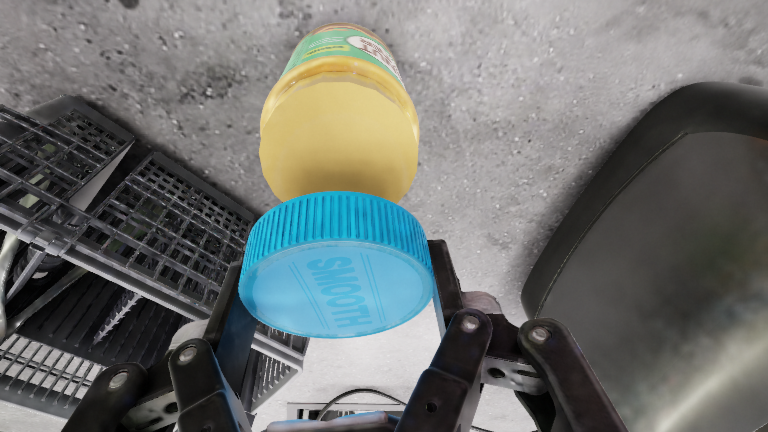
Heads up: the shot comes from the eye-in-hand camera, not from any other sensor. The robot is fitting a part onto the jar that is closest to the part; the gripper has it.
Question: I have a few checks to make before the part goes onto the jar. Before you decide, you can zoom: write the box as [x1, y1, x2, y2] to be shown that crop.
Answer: [200, 0, 620, 420]
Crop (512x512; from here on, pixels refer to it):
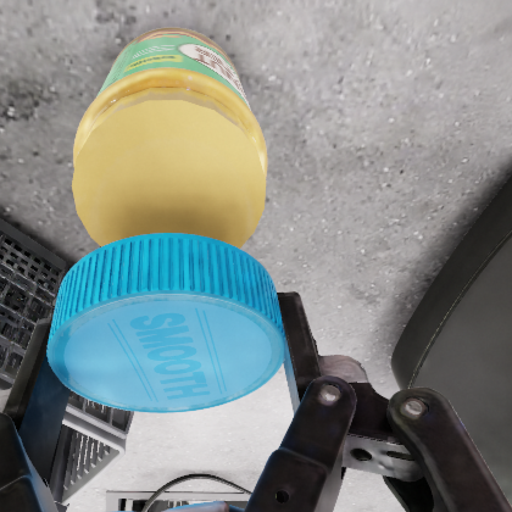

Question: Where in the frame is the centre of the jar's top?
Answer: (171, 197)

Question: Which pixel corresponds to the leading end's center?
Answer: (170, 308)

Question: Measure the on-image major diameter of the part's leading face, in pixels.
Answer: 218

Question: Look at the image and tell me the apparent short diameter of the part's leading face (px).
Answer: 131

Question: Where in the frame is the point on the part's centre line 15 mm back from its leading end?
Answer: (170, 347)

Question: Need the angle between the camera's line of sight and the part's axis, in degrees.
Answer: 54

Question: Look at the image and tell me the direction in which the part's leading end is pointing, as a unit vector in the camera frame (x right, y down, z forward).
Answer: [-0.07, -0.75, 0.66]

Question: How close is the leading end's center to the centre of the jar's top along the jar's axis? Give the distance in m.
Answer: 0.0262 m

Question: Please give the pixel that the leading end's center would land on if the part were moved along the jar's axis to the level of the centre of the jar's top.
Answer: (171, 263)

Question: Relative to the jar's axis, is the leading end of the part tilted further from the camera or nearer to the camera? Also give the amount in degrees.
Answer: 13 deg nearer

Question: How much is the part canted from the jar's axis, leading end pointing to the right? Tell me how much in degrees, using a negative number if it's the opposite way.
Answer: -1

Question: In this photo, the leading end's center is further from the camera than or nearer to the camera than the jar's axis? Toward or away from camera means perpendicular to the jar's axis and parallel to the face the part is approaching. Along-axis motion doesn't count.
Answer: Further

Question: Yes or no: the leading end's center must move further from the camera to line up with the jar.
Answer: No
